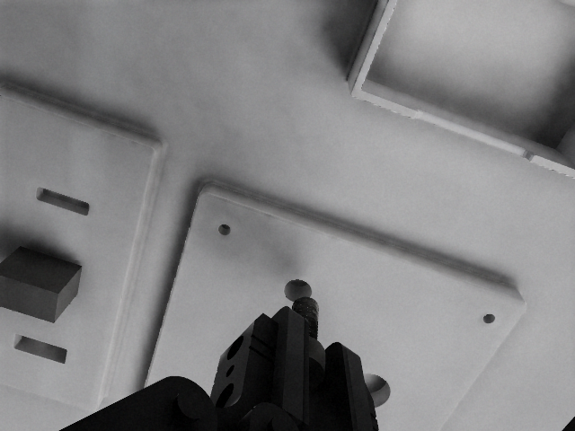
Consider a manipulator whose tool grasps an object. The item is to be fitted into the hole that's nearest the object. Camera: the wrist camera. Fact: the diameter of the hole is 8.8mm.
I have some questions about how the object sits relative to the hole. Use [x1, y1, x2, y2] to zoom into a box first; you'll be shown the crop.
[260, 240, 360, 340]
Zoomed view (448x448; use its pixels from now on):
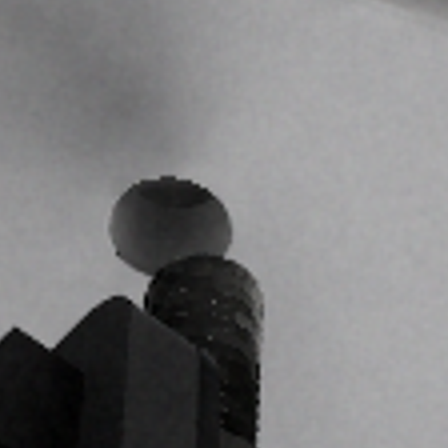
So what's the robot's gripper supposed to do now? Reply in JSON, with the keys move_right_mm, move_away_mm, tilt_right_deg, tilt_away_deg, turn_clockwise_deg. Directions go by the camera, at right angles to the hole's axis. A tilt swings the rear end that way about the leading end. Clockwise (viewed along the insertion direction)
{"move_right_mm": -2.8, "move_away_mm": 1.6, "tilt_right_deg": 0, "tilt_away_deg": 0, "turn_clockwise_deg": 0}
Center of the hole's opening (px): (169, 230)
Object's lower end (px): (203, 300)
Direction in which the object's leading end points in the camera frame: [0.08, -0.44, 0.90]
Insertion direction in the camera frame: [0.08, -0.44, 0.90]
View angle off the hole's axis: 35°
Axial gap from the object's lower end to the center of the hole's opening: 0.0102 m
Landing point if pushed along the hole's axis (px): (209, 216)
